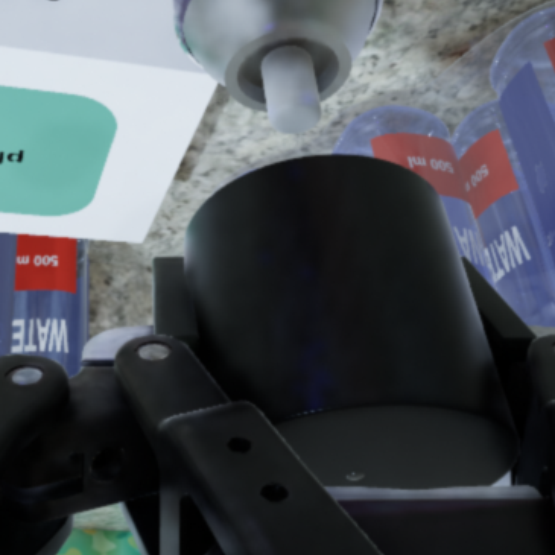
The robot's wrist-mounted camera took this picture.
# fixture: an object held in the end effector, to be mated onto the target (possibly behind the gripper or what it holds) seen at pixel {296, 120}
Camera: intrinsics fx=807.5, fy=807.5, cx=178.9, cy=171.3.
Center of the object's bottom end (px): (313, 241)
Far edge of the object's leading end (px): (325, 307)
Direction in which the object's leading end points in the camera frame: [-0.04, -0.75, 0.66]
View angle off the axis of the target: 54°
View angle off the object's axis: 55°
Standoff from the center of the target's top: 33.2 mm
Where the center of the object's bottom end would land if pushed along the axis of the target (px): (290, 108)
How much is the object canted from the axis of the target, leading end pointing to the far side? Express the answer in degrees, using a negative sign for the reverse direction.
8
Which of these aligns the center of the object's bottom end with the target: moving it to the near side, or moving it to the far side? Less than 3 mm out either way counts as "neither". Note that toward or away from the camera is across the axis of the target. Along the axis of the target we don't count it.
Far side
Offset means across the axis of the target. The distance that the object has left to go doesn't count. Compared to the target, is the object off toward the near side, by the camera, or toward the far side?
Toward the near side, 4.9 mm.
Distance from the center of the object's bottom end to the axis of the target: 5.0 mm
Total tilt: 8°
